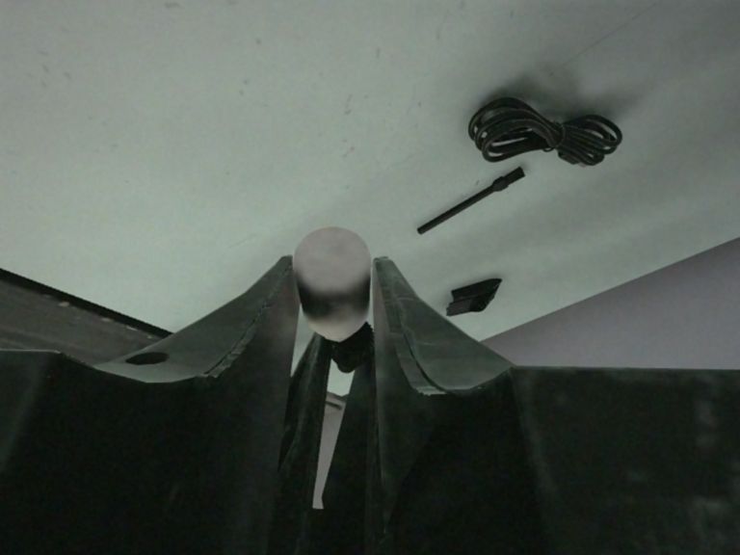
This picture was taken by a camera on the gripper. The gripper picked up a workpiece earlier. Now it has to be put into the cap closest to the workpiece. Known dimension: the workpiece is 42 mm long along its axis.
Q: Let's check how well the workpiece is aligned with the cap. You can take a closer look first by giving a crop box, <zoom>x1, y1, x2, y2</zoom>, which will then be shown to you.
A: <zoom>250, 230, 450, 430</zoom>
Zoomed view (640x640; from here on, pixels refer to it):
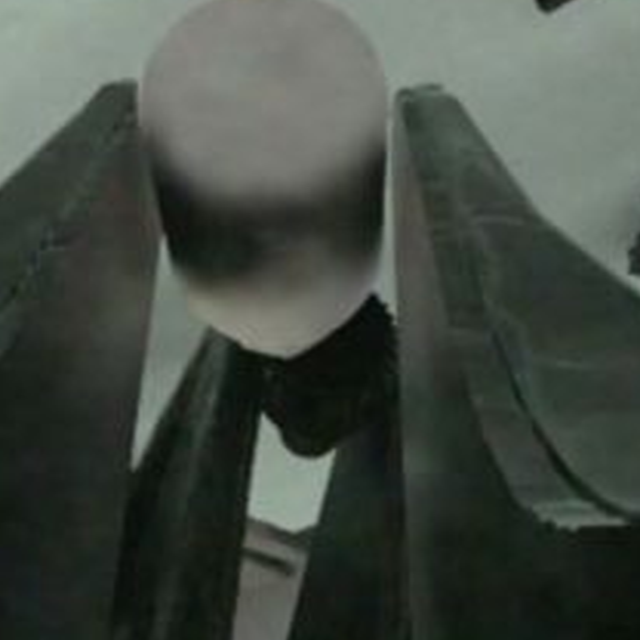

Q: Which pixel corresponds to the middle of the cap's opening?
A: [327, 333]

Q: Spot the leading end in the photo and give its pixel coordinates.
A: [281, 303]

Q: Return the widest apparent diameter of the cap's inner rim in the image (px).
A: 125 px

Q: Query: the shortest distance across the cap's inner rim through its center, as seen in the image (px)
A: 108 px

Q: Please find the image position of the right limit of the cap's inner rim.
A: [390, 343]

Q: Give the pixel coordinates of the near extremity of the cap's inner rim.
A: [319, 389]

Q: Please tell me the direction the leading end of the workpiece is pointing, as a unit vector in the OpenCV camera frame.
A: [-0.02, 0.50, 0.87]

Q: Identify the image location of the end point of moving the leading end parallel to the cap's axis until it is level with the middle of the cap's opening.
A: [274, 348]

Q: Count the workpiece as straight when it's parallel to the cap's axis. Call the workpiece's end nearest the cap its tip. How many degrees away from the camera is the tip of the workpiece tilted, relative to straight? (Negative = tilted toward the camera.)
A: 7°

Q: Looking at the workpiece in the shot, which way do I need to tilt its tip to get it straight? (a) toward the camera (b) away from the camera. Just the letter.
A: a

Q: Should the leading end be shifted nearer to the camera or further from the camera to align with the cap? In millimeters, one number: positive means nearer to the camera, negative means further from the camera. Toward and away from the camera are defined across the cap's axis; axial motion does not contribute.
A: -3

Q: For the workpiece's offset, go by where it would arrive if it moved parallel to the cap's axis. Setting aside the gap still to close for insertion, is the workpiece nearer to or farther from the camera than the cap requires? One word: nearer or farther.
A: nearer

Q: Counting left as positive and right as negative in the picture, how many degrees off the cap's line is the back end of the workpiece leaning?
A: 5°

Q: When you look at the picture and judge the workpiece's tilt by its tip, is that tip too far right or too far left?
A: The tip is too far right.
